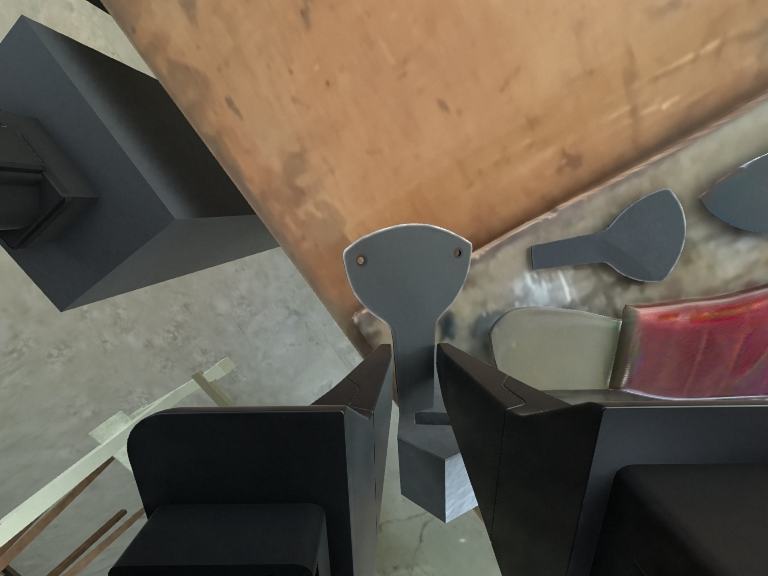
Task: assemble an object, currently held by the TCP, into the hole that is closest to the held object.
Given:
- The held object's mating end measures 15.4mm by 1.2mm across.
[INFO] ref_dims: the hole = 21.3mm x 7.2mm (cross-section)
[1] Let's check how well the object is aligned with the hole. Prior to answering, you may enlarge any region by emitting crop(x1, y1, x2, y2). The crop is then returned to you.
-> crop(300, 260, 500, 460)
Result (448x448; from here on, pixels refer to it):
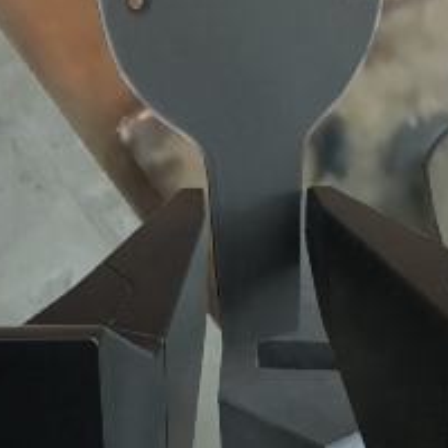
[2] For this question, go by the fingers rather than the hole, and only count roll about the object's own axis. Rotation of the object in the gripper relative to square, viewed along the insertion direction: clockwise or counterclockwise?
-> Counterclockwise
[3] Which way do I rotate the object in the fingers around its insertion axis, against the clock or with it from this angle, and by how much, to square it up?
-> With the clock, 16°
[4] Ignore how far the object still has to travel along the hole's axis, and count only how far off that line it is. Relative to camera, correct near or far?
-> Far
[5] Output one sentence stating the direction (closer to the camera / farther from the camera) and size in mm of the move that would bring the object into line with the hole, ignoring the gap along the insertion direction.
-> Move it 2.9 mm farther from the camera.
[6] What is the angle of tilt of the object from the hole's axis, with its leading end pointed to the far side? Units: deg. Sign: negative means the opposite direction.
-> -5
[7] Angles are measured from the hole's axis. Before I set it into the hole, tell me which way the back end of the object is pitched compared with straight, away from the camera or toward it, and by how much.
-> Away from the camera by 5°
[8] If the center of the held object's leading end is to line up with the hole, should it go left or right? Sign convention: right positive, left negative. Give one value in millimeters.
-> +9.6
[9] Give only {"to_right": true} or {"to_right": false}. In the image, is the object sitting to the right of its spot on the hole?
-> {"to_right": false}
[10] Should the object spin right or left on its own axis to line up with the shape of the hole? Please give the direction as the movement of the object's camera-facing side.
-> Left
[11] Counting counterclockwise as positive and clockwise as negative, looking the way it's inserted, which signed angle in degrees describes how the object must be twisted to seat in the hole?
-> -23°
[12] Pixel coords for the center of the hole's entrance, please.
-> (315, 355)
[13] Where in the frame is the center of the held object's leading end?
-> (261, 339)
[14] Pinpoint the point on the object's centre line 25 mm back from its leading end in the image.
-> (256, 209)
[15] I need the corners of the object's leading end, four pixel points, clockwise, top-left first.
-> (222, 347), (296, 329), (299, 333), (224, 351)
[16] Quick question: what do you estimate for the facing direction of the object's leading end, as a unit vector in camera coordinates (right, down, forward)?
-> [0.06, 0.98, 0.20]
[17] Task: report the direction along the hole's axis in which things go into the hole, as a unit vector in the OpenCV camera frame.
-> [0.07, 0.96, 0.27]
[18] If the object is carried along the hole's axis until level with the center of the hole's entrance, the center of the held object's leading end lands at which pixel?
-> (262, 364)
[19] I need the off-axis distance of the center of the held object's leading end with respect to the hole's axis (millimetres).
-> 10.0
